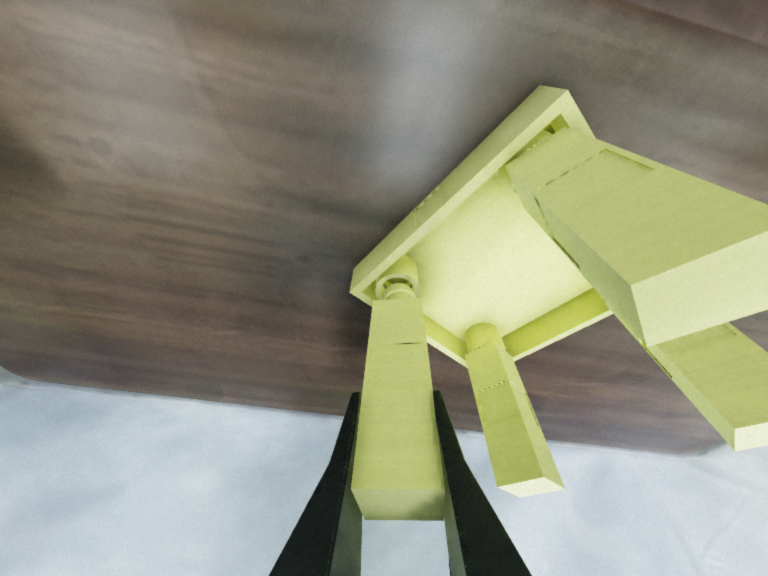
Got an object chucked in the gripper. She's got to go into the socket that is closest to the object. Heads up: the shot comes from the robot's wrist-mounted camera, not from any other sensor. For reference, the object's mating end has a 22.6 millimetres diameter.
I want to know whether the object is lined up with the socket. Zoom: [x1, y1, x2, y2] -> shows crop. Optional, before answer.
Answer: [280, 230, 450, 400]
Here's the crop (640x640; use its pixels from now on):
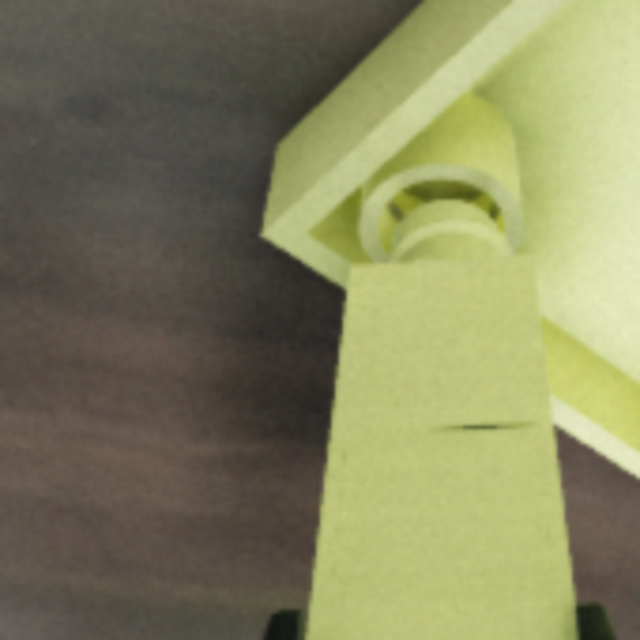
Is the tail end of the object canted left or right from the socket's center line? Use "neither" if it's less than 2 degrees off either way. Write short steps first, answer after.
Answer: Leading end at (446, 242)
50 mm back along its center line: (447, 437)
If it were straight, that would be at (452, 456)
The difference has a component of 3.9 px left
At about 6.57 px/mm, that's 3.9 / 6.57 = 0.6 mm
Its tail end leans asin(0.6 / 50) = 1° that way, so its leading end points right
Answer: neither
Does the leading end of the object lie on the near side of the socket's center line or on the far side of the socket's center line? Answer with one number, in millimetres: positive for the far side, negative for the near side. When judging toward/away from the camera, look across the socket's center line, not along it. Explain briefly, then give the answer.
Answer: Leading end at (446, 242), socket at (441, 229)
Gap along the axis ≈ 4.0 mm
Pushed straight in, it lands at (445, 228)
Its miss has a component of 0.9 px to the near side
Scale that way ≈ 3.92 px/mm
Offset = 0.9 / 3.92 = 0.2 mm
Answer: -0.2
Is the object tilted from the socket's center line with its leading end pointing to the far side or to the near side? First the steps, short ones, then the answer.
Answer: If it were straight, the object would be seen about 41° from end-on
It's seen about 36° from end-on
Its tail end leans 41 - 36 = 5° to the near side, so its leading end points to the far side
Answer: Far side
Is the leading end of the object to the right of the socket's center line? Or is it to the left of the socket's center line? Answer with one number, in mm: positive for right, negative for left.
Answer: 0.9
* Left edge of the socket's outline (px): (376, 231)
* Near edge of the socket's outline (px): (439, 178)
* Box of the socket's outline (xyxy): [377, 179, 505, 276]
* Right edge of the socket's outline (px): (505, 228)
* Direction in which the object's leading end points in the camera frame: [0.04, -0.57, 0.82]
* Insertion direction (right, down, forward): [0.02, -0.64, 0.77]
